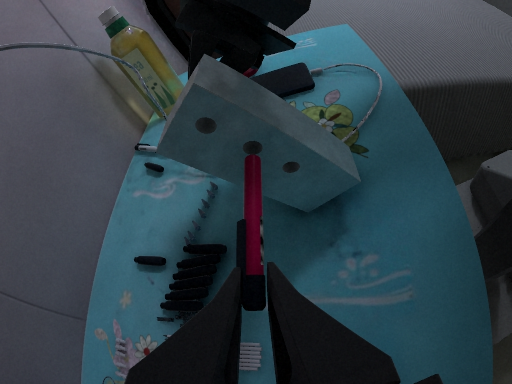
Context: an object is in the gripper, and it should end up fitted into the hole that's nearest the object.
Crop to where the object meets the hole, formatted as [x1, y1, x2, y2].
[190, 120, 290, 220]
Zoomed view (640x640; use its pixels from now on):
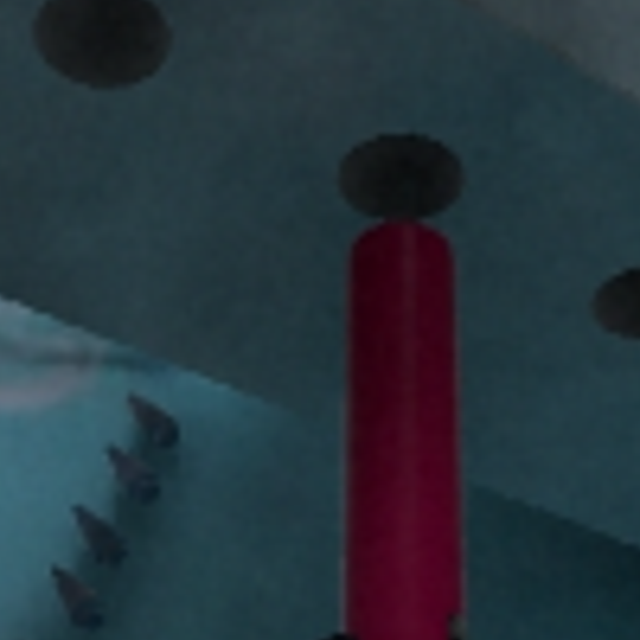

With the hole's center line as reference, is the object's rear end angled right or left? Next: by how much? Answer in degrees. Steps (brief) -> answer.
Leading end at (400, 250)
30 mm back along its center line: (403, 548)
If it were straight, that would be at (405, 527)
The difference has a component of 2.4 px left
At about 12.2 px/mm, that's 2.4 / 12.2 = 0.2 mm
Its rear end leans asin(0.2 / 30) = 0° that way
Answer: 0 degrees

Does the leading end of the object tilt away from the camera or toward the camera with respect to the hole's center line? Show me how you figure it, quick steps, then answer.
Leading end at (400, 250)
30 mm back along its center line: (403, 548)
If it were straight, that would be at (405, 527)
The difference has a component of 22.9 px away from the camera
At about 6.26 px/mm, that's 22.9 / 6.26 = 3.7 mm
Its rear end leans asin(3.7 / 30) = 7° that way, so its leading end points toward the camera
Answer: toward

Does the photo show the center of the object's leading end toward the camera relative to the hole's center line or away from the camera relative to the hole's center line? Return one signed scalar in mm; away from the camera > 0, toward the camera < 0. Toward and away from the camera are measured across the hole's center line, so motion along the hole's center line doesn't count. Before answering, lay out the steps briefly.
Leading end at (400, 250), hole at (400, 179)
Gap along the axis ≈ 13.0 mm
Pushed straight in, it lands at (399, 151)
Its miss has a component of 27.6 px toward the camera
Scale that way ≈ 7.1 px/mm
Offset = 27.6 / 7.1 = 3.9 mm
Answer: -3.9
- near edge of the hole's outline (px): (400, 132)
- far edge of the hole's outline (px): (401, 223)
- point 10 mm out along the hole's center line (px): (402, 253)
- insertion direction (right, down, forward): [-0.02, -0.83, 0.56]
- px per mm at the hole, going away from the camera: 7.0
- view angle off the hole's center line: 45 degrees
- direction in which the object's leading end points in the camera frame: [-0.01, -0.89, 0.45]
